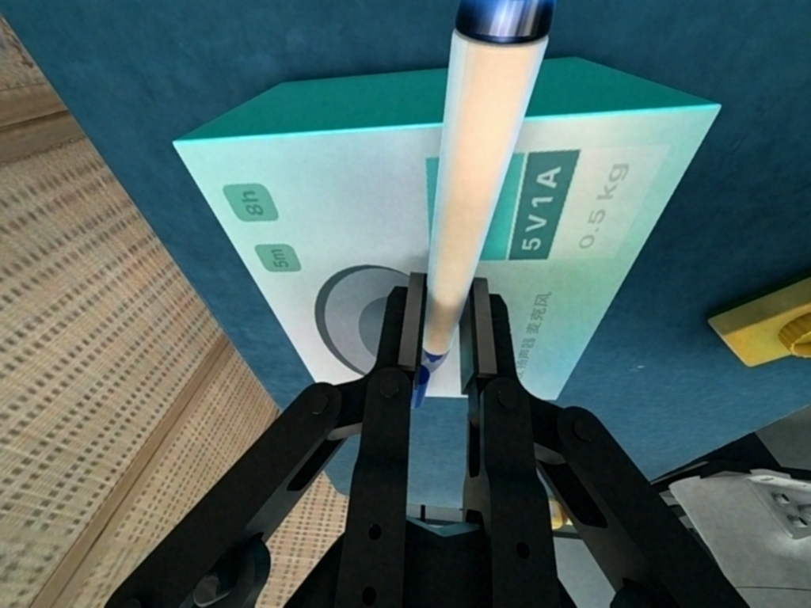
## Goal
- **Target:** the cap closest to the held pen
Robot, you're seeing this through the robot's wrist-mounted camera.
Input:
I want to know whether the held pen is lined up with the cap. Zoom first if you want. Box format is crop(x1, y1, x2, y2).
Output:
crop(390, 320, 490, 420)
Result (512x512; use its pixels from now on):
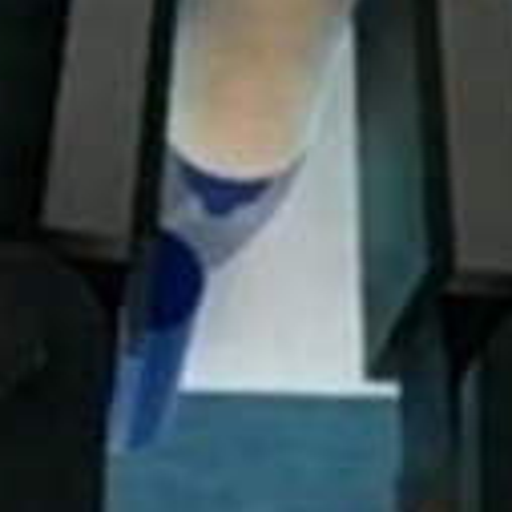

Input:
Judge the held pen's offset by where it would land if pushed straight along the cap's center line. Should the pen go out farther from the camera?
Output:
No

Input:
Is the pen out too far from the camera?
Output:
Yes

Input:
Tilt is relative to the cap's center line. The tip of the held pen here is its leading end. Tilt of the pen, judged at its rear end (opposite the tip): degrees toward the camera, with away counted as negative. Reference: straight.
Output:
12°

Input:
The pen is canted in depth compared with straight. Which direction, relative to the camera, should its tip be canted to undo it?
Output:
Toward the camera

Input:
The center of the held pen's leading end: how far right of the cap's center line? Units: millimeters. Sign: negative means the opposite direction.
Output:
7

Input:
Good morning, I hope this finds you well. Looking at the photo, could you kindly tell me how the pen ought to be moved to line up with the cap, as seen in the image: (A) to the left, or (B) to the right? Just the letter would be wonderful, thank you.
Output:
A

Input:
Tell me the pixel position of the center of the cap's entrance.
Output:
(142, 276)

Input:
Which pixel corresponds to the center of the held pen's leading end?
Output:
(218, 200)

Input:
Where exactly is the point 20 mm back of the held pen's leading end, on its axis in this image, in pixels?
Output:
(236, 117)

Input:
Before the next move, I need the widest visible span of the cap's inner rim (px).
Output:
119

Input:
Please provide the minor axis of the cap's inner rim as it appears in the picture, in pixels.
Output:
102

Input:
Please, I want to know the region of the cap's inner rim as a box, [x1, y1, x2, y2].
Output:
[82, 225, 200, 329]

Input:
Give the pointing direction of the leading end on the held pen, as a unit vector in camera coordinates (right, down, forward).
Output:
[0.00, 0.55, 0.83]

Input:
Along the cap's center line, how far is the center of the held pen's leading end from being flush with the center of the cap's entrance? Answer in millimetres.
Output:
13 mm

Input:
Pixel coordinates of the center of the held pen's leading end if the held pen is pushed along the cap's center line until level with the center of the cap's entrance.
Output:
(204, 267)

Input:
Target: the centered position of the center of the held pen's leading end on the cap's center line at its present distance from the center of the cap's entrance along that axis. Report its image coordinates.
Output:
(153, 209)
